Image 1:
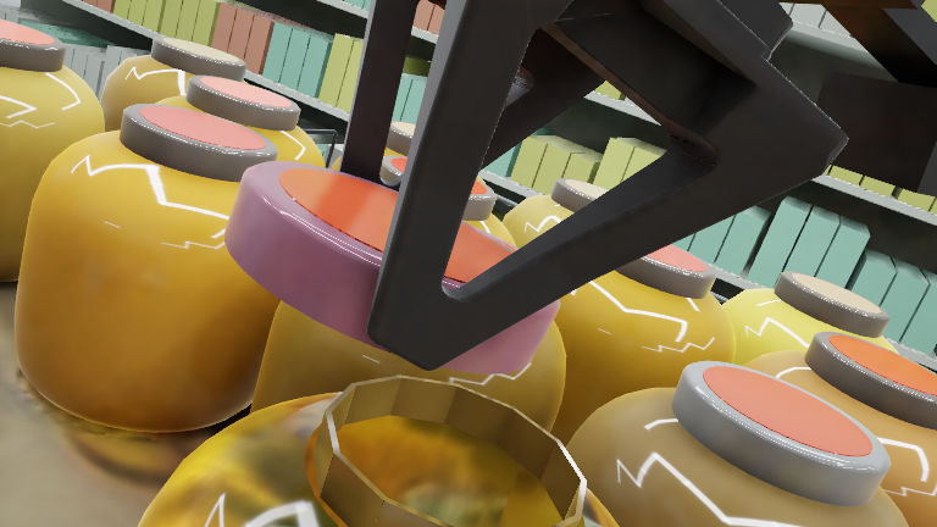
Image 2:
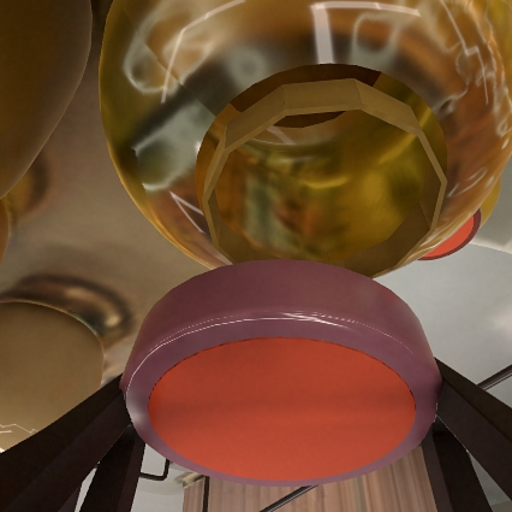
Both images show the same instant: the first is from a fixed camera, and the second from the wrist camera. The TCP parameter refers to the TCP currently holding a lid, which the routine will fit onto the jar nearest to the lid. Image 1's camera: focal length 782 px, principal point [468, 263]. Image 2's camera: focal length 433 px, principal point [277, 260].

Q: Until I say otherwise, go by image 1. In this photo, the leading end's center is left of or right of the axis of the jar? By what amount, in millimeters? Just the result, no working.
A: left, 27.0 mm
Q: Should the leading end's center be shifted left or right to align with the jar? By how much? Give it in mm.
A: right, 27.0 mm
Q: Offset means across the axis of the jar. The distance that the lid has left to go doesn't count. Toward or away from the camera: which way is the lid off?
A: Away from the camera
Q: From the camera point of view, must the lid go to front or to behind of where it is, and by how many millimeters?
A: To front, 4.0 mm
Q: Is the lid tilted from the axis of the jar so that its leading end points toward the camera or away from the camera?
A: toward
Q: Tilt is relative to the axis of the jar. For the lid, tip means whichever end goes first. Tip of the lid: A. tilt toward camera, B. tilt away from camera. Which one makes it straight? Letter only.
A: B
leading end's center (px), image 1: [385, 287]
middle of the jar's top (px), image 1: [458, 446]
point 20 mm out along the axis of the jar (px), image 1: [486, 370]
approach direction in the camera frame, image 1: [-0.31, 0.91, 0.29]
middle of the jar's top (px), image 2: [323, 216]
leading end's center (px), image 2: [281, 367]
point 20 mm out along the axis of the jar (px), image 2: [332, 274]
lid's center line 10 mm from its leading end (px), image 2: [281, 403]
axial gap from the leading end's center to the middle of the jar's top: 29.5 mm
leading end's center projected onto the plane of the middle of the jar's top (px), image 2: [278, 280]
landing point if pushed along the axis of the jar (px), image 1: [349, 400]
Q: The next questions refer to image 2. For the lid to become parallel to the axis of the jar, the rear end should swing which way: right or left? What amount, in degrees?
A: right, 1°
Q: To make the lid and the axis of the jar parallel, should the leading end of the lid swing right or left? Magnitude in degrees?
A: left, 1°
